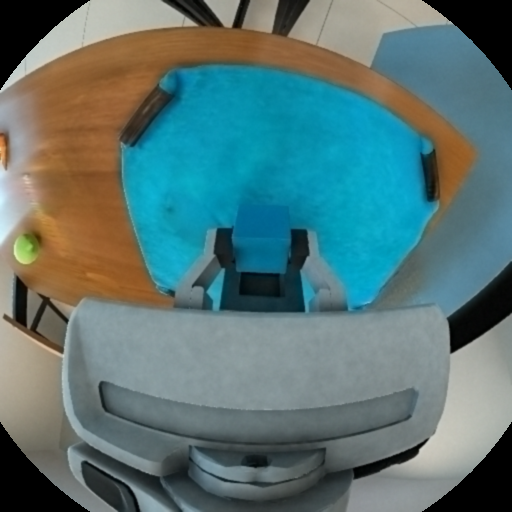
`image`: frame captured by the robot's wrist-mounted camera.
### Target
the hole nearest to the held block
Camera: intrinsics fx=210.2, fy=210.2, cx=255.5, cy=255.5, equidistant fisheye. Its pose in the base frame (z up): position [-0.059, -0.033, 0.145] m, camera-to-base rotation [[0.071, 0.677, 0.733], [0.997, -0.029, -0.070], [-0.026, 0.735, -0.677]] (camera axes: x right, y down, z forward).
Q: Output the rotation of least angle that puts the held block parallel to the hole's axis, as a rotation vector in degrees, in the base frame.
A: [-1, -4, -5]

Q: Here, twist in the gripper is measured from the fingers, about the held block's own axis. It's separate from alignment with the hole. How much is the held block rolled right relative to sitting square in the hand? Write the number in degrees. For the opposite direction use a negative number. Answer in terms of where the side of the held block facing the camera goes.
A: -2

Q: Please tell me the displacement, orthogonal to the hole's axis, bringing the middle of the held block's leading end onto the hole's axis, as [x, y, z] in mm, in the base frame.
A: [0.3, 2.3, 0.3]

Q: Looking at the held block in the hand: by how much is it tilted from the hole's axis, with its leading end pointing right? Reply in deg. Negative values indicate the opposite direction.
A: 4

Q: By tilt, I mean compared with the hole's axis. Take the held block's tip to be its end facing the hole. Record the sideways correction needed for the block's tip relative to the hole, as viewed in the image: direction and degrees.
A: Left, 4°

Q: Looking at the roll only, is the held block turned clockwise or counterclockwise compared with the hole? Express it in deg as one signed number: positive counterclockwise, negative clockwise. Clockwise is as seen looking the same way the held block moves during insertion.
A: -2

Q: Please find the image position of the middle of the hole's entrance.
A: (262, 278)

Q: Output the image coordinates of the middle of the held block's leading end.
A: (261, 255)

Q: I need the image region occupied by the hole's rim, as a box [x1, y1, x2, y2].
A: [237, 260, 285, 297]

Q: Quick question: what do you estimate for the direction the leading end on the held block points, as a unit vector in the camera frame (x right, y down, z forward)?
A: [0.01, 0.63, 0.78]

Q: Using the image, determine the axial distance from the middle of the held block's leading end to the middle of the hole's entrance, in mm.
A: 23.3 mm

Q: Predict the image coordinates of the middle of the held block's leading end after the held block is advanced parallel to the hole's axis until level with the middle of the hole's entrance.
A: (258, 277)

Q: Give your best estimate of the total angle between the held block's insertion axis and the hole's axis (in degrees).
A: 6 deg
